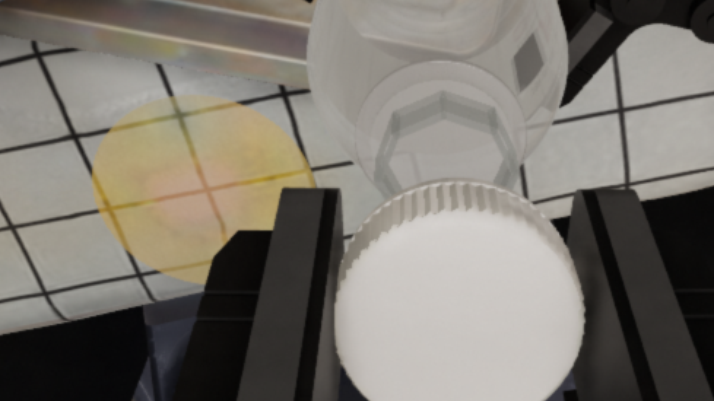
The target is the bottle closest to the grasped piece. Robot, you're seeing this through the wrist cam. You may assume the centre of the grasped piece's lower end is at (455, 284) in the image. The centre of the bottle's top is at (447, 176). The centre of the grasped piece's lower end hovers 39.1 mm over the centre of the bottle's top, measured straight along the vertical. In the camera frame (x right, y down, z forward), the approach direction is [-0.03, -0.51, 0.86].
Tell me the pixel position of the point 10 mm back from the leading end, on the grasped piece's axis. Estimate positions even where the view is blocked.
(459, 322)
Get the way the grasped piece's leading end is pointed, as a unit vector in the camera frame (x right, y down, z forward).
[-0.05, -0.35, 0.94]
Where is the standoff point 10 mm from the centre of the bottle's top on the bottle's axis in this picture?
(449, 207)
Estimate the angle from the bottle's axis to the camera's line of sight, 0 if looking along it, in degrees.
29.8°
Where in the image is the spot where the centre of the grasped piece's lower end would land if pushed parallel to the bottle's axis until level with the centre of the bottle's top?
(447, 142)
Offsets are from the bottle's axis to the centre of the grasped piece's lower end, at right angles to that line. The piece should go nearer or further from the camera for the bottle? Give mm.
Further, 7 mm.
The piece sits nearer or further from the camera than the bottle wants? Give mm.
Nearer, 7 mm.
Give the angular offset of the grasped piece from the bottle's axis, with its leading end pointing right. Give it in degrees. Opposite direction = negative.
-1.3
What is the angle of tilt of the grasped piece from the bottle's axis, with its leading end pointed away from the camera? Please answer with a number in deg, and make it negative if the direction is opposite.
10.6
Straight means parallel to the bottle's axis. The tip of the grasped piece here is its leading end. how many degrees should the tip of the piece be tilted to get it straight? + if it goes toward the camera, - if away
+10.6°
